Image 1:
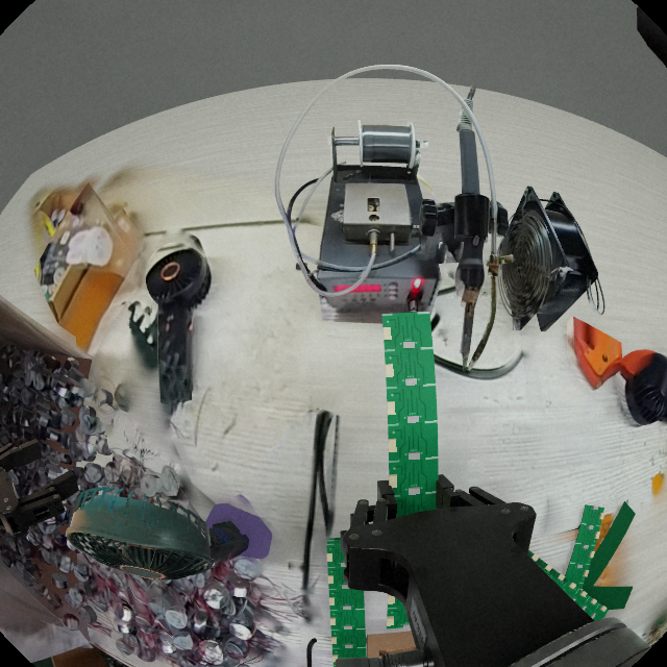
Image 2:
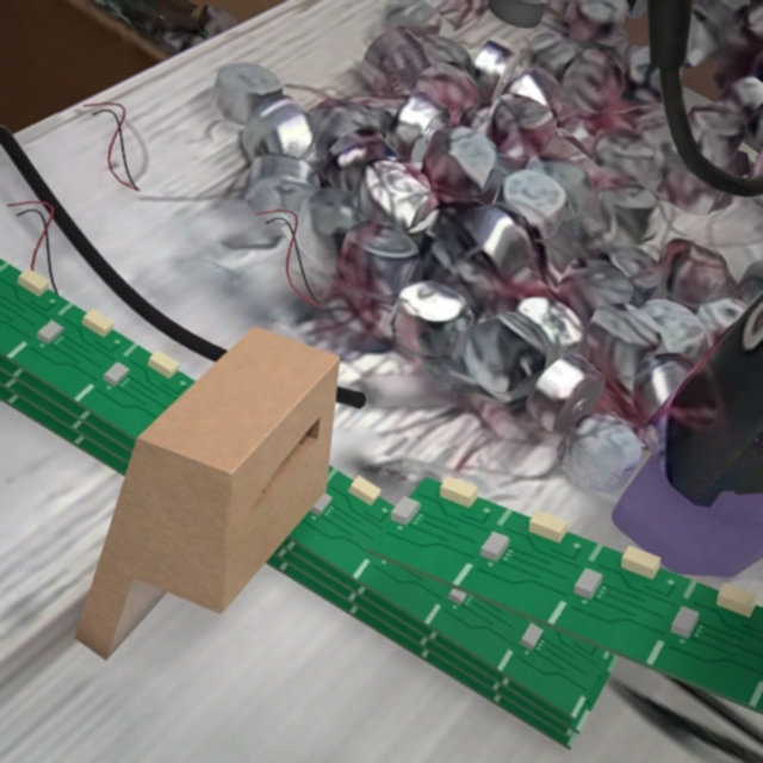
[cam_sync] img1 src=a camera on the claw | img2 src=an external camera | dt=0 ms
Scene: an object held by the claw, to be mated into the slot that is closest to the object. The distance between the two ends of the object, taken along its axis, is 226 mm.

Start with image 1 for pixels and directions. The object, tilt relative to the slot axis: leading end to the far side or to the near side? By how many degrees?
0 degrees
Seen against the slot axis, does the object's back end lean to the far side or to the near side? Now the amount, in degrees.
0 degrees
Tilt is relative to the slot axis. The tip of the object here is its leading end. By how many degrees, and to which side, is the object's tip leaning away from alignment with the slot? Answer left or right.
2 degrees, left
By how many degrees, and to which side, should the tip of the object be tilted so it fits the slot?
2° to the right
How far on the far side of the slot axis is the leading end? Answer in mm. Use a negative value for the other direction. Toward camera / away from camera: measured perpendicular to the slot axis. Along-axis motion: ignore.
-2
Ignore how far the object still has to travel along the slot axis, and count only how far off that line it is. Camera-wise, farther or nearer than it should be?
Nearer
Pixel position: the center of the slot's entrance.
(401, 651)
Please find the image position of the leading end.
(407, 627)
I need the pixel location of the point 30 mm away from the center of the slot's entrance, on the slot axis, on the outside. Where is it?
(402, 626)
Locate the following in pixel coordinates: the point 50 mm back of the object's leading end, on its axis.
(411, 577)
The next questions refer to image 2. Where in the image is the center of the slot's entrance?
(286, 464)
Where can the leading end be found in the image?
(396, 509)
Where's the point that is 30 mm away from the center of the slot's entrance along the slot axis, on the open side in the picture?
(401, 508)
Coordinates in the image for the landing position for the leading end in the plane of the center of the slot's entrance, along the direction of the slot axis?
(279, 465)
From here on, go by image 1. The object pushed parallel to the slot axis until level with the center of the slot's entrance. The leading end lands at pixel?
(406, 652)
